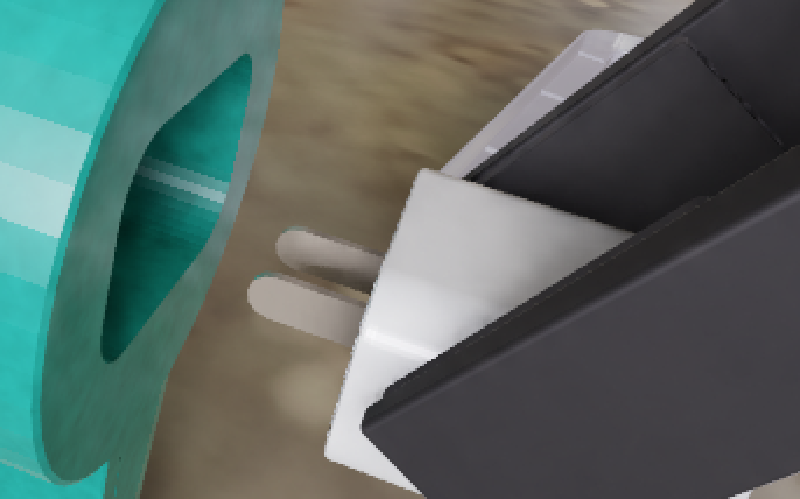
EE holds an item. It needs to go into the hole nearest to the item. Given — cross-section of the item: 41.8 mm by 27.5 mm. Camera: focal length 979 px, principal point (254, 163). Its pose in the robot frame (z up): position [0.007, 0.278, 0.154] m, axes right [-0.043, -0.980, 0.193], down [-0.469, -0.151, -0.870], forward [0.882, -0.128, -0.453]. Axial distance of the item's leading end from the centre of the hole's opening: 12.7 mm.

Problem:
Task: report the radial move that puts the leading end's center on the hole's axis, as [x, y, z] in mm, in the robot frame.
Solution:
[0.5, -0.2, 5.4]
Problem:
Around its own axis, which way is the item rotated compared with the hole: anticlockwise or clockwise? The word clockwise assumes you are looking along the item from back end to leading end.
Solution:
anticlockwise
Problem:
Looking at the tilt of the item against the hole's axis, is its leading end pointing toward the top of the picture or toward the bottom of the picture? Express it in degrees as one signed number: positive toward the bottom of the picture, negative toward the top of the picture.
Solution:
0.2
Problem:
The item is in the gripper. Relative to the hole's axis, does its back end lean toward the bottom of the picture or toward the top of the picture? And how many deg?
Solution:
up, 0.2°
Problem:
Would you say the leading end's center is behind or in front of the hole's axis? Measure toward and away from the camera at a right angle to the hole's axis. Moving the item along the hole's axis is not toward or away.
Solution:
behind
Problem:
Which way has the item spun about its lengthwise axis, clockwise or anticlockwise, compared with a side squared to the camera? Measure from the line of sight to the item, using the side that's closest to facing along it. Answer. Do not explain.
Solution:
anticlockwise
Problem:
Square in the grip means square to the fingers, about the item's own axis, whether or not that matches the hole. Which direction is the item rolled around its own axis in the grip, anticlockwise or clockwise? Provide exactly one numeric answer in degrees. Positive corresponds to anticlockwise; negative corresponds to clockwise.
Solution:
-1.2
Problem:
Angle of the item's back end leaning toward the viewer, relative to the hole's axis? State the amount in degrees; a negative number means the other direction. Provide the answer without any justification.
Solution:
0.1
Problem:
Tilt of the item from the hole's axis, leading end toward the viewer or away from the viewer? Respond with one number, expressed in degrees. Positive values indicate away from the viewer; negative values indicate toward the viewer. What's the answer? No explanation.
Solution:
0.1
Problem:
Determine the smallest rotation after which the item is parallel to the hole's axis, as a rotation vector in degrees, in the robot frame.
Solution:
[0, 0, 0]
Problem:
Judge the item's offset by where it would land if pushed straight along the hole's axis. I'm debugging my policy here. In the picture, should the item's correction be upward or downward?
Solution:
Upward
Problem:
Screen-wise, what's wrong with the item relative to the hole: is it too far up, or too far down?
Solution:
It's too far down on the screen.
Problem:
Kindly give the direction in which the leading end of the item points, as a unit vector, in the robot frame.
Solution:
[0.35, 0.94, 0.00]
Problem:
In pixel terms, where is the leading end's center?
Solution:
(263, 263)
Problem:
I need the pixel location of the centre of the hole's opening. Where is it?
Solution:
(185, 197)
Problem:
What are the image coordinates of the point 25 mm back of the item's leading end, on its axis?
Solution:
(444, 324)
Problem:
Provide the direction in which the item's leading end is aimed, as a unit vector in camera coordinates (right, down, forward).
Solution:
[-0.93, -0.30, 0.19]
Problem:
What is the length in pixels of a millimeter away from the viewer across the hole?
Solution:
1.8
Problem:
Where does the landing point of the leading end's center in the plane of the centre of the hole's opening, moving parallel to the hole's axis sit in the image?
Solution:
(177, 233)
